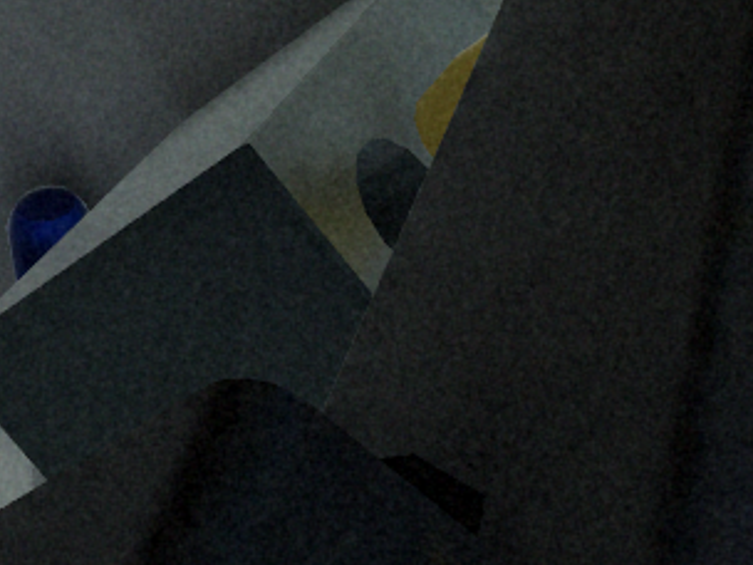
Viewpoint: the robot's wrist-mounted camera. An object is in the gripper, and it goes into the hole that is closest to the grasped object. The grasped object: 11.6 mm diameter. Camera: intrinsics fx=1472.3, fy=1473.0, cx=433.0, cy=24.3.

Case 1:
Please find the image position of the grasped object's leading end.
(435, 142)

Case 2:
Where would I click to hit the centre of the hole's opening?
(408, 204)

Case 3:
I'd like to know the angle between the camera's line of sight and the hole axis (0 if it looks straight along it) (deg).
59

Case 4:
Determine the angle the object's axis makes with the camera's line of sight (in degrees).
54

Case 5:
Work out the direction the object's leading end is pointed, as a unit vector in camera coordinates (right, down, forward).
[-0.67, 0.49, 0.55]

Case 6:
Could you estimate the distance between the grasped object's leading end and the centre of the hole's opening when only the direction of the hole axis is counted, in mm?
4.2

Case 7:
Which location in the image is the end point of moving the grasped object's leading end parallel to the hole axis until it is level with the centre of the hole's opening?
(405, 161)

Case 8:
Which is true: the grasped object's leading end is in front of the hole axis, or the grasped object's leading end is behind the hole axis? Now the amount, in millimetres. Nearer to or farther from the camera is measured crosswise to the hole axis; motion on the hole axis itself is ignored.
3.8 mm behind

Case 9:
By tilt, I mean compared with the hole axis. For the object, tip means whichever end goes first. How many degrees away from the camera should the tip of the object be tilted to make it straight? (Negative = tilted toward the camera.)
-7°
